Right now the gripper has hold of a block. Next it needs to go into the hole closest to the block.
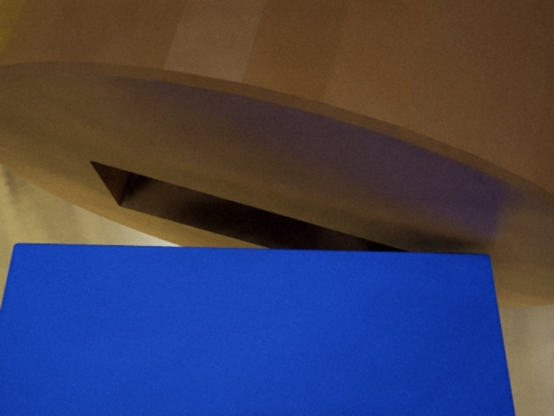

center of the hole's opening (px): (271, 233)
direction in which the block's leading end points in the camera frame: [0.00, -0.93, 0.38]
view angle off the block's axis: 76 degrees
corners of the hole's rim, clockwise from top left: (88, 159), (468, 268), (396, 283), (119, 206)
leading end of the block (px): (255, 277)
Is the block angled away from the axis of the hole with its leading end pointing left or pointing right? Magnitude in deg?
13 degrees left
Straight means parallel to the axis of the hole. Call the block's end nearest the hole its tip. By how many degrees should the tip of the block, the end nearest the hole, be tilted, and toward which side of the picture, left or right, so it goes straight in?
13° to the right
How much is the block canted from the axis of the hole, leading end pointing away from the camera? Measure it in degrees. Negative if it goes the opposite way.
8
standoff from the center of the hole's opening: 10 mm
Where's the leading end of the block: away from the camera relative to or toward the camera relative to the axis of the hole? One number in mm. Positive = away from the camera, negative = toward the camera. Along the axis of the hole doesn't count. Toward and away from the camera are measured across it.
-14
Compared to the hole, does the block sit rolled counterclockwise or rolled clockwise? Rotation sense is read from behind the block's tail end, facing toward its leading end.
counterclockwise
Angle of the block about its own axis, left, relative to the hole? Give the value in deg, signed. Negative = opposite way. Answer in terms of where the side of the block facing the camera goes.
6
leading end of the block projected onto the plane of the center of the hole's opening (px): (271, 216)
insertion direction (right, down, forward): [0.24, -0.94, 0.25]
